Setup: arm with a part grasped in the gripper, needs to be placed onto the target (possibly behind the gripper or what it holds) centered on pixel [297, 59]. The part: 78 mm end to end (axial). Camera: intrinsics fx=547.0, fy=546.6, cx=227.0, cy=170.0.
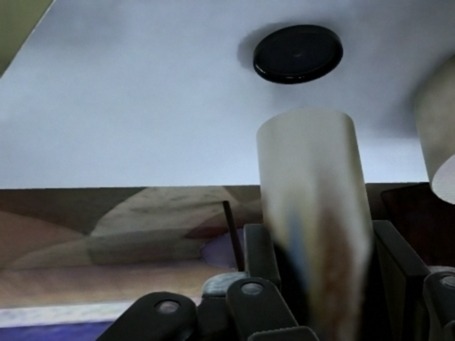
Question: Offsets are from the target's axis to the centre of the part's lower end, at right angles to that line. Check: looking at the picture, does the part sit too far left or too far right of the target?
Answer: Too far left

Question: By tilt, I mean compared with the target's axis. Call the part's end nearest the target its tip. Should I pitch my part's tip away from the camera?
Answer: No.

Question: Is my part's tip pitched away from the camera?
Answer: Yes.

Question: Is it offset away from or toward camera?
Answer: Toward
